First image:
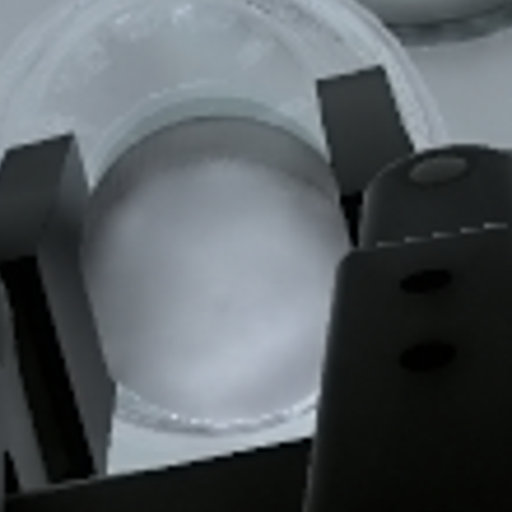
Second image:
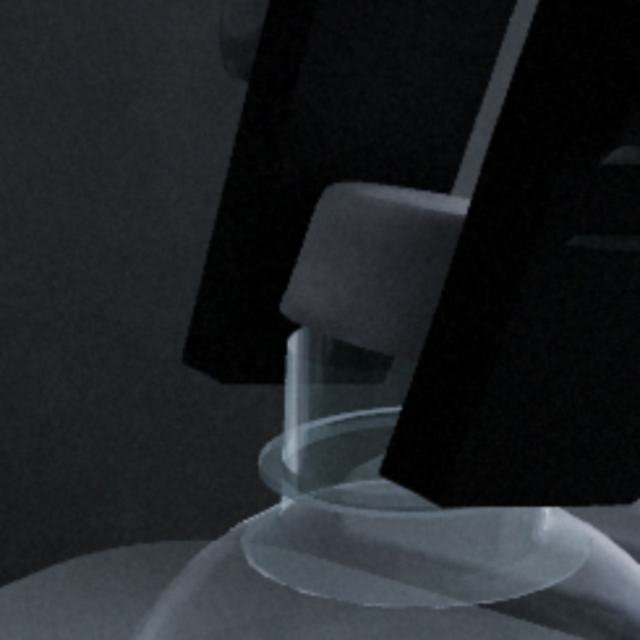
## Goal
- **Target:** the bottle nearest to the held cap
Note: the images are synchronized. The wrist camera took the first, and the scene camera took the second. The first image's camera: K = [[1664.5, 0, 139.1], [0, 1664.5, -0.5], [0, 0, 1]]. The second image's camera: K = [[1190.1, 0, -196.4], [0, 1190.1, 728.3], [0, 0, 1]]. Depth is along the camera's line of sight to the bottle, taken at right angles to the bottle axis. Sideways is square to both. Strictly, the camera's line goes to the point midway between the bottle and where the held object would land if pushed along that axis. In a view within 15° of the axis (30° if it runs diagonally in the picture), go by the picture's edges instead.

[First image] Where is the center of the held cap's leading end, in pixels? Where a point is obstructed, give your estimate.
[220, 247]
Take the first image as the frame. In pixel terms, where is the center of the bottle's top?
[218, 232]
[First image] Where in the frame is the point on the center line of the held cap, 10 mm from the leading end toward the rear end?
[222, 293]
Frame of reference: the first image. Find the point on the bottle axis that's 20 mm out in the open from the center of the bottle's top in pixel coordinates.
[228, 256]
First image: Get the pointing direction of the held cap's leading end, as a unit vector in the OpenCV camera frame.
[0.03, -0.27, 0.96]
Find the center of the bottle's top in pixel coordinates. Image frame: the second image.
[415, 449]
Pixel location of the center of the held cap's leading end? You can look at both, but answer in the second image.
[431, 339]
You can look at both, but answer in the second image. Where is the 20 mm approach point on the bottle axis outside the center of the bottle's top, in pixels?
[436, 230]
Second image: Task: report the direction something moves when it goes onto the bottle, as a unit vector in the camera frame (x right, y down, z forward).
[0.16, 0.85, 0.50]
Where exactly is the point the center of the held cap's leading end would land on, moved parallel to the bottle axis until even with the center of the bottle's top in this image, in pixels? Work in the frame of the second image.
[420, 449]
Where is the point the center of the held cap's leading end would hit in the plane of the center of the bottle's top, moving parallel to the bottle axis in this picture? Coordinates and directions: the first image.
[215, 235]
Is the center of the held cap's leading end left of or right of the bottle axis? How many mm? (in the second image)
0.4 mm right
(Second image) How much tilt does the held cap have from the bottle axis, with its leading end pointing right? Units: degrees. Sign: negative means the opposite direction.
-16
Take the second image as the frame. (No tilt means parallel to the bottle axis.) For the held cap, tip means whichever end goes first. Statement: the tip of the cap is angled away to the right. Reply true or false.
false
